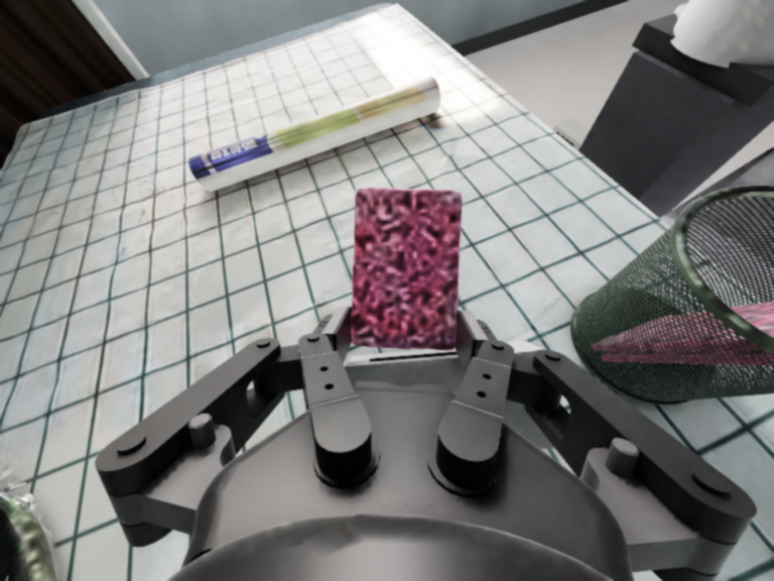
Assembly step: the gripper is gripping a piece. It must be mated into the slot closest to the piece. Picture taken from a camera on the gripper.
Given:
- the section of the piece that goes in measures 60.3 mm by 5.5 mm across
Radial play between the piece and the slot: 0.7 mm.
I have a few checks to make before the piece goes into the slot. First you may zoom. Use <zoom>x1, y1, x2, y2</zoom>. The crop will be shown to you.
<zoom>240, 130, 540, 430</zoom>
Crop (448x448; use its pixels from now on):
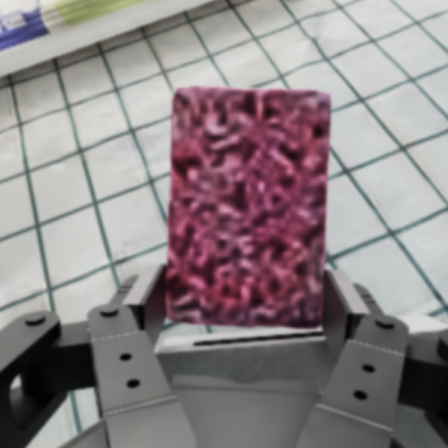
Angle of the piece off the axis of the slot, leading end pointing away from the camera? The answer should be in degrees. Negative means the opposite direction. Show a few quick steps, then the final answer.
If it were straight, the piece would be seen about 76° from end-on
It's seen about 78° from end-on
Its tail end leans 78 - 76 = 2° further from the camera, so its leading end points nearer to the camera
So: -2
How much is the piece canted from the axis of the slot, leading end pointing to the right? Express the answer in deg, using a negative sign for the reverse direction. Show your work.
Leading end at (243, 326)
50 mm back along its center line: (247, 195)
If it were straight, that would be at (230, 196)
The difference has a component of 17.0 px to the right
At about 2.62 px/mm, that's 17.0 / 2.62 = 6.5 mm
Its tail end leans asin(6.5 / 50) = 7° that way, so its leading end points to the left
So: -7
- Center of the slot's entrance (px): (271, 337)
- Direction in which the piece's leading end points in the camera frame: [-0.03, 1.00, 0.00]
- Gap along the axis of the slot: 5.7 mm
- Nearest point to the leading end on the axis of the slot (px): (269, 323)
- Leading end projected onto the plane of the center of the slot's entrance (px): (245, 341)
